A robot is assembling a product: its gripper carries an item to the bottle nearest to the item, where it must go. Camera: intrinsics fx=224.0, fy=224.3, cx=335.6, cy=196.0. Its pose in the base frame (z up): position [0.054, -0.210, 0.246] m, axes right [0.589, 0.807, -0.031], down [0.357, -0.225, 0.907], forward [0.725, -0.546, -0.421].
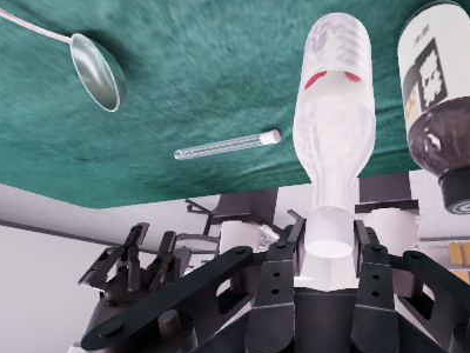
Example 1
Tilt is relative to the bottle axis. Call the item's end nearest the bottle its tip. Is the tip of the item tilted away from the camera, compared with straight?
Yes
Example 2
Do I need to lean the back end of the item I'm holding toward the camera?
No.
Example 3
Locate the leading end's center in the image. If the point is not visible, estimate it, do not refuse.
(330,219)
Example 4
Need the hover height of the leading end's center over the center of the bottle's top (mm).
5
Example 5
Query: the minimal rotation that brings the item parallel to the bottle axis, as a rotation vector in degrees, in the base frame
[6, 8, 0]
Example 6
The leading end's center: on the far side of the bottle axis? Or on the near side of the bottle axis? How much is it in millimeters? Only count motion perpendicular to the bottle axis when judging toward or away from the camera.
Hard to tell from this view: probably between 5 mm to the near side and 5 mm to the far side. A closer look or another angle would help.
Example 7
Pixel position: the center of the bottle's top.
(330,212)
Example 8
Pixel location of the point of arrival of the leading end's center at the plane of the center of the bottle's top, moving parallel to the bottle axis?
(330,211)
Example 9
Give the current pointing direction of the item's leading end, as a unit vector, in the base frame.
[0.13, -0.11, -0.99]
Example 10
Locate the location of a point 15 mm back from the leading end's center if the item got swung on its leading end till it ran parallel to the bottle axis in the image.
(329,240)
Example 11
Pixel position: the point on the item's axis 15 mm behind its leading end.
(329,239)
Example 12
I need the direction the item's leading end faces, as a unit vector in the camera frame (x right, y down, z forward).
[0.02, -0.82, 0.57]
